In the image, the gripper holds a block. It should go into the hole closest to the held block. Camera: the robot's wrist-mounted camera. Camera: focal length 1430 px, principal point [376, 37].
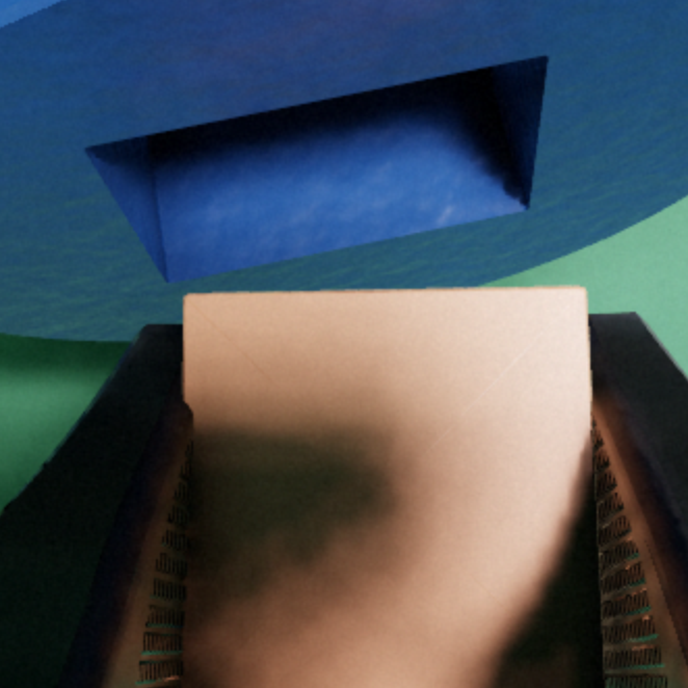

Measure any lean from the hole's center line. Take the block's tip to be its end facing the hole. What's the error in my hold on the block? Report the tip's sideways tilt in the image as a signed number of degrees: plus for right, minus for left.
10°

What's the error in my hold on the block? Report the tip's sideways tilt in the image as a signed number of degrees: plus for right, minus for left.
10°

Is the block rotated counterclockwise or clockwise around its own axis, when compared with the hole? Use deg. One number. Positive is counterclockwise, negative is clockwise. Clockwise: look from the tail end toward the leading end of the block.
+1

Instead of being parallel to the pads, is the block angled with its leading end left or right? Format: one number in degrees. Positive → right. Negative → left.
0

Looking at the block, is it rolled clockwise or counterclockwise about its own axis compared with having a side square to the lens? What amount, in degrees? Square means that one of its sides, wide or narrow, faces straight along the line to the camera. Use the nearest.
2° counterclockwise

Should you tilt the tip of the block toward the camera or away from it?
away

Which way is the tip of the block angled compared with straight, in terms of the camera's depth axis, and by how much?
Toward the camera, 15°

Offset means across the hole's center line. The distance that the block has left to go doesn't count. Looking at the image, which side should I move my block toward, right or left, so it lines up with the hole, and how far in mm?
Left, 2.7 mm

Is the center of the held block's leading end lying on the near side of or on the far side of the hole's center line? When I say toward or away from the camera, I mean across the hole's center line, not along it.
Far side

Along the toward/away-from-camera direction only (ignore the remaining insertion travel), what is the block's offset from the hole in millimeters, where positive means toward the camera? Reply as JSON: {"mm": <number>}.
{"mm": -1.8}

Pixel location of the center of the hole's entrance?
[335, 182]

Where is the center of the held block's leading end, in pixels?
[389, 294]

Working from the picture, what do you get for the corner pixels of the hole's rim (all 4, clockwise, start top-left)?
[82, 147], [548, 54], [528, 210], [167, 283]

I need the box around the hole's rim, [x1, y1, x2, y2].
[82, 54, 548, 283]

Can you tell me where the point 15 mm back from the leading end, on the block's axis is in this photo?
[393, 476]

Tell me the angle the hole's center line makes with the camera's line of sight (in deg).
69

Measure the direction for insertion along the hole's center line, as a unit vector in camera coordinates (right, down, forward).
[-0.19, -0.87, 0.45]

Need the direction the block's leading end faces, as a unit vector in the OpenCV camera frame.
[-0.02, -0.98, 0.20]

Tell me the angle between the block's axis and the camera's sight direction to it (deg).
89

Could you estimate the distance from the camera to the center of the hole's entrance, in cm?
12.6 cm

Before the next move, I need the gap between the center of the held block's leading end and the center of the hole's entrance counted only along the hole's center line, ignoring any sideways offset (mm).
10.3

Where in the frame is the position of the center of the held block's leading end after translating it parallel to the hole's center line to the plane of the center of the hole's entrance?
[366, 184]

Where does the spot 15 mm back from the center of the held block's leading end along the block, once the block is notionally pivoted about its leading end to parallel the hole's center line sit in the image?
[425, 470]
